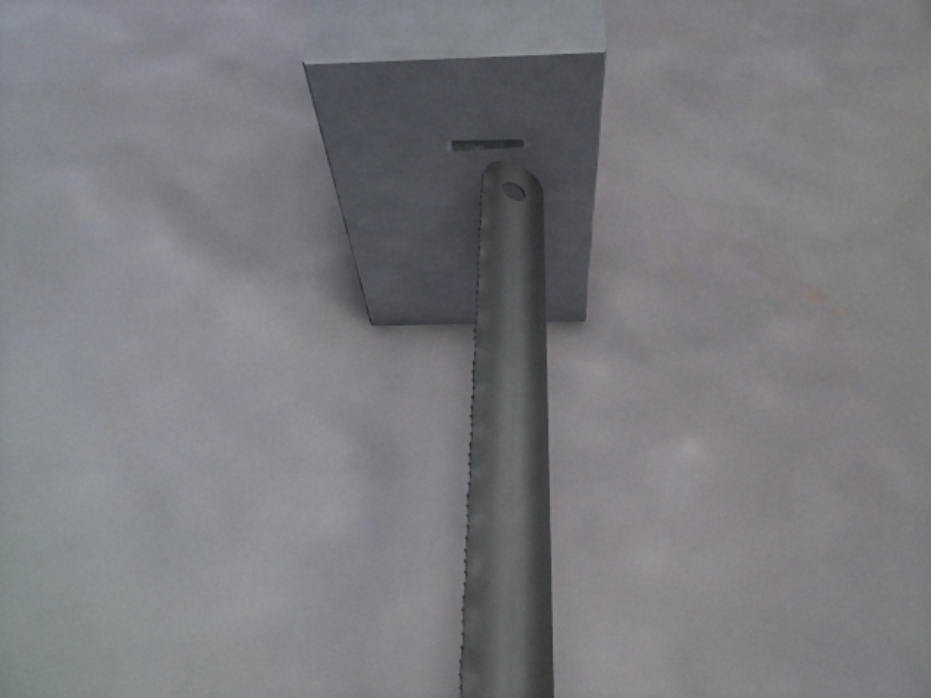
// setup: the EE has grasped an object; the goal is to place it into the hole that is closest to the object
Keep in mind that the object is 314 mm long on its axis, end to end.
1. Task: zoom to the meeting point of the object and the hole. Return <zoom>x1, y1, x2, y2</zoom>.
<zoom>370, 60, 660, 350</zoom>
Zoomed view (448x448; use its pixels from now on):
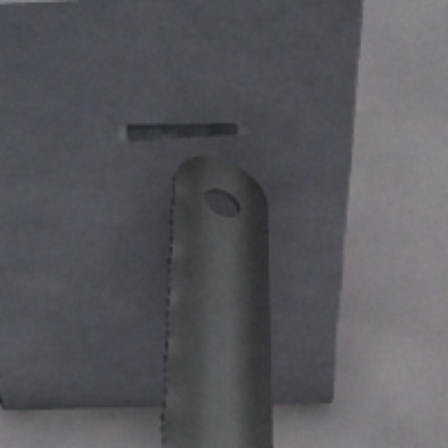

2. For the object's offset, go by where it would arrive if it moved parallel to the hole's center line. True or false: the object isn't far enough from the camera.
False

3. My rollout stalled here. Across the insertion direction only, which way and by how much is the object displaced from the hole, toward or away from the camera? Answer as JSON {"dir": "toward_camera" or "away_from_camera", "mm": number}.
{"dir": "away_from_camera", "mm": 1.8}

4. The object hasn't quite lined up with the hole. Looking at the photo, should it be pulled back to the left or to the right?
It should be pulled back to the left.

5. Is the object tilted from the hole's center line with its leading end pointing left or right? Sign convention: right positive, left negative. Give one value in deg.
+1.1

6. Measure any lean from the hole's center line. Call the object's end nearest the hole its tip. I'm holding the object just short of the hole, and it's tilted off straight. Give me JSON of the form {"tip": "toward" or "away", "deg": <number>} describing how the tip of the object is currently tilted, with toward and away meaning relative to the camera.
{"tip": "away", "deg": 6.0}

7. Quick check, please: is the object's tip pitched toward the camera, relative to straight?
No
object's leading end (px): (221, 161)
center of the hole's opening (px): (182, 132)
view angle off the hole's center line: 44.2°
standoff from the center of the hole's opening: 2.5 mm
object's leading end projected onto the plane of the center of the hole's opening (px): (221, 144)
